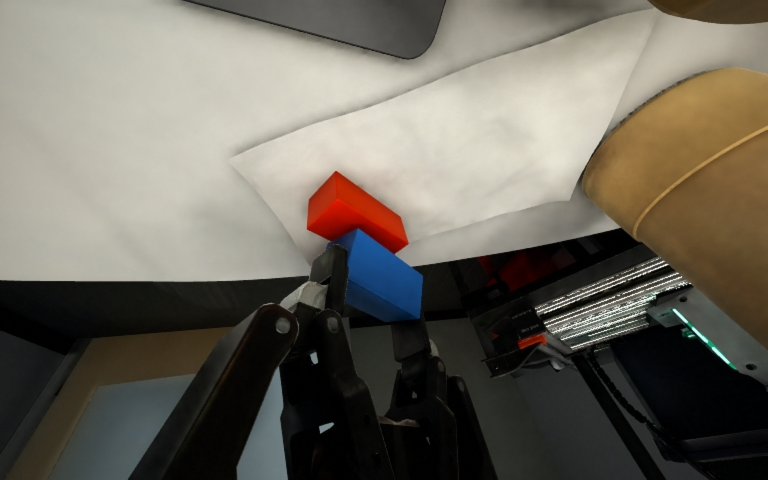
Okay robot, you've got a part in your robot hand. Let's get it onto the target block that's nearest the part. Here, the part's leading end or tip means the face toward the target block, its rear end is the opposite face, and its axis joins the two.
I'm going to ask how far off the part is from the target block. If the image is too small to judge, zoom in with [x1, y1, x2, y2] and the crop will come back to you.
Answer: [280, 180, 490, 390]
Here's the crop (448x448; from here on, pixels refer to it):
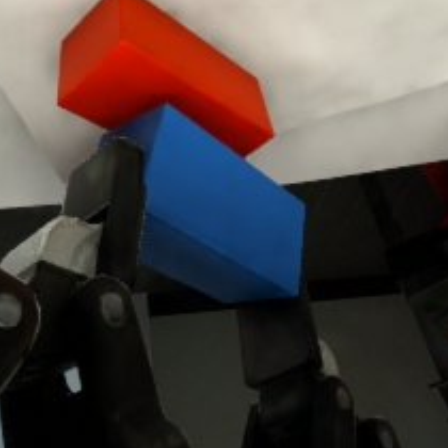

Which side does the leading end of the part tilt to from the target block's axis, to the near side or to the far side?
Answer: Near side

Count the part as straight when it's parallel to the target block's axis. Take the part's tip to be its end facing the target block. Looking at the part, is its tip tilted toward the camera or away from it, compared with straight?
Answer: toward

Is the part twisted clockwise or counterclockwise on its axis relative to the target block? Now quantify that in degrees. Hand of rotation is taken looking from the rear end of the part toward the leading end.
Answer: 0°

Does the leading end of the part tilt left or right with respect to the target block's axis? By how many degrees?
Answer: 19° right

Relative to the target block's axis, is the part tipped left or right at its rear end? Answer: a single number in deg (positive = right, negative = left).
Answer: -19

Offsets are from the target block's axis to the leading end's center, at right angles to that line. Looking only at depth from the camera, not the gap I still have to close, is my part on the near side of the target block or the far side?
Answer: It's on the far side.

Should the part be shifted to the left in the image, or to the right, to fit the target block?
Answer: It should be shifted to the left.

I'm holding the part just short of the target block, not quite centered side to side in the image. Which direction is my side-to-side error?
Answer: Rightward.
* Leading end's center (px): (208, 170)
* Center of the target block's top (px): (175, 123)
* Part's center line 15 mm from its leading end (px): (199, 216)
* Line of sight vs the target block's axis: 48°
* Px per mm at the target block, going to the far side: 2.4
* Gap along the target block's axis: 8.1 mm
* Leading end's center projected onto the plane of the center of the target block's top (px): (204, 148)
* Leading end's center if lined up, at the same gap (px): (178, 145)
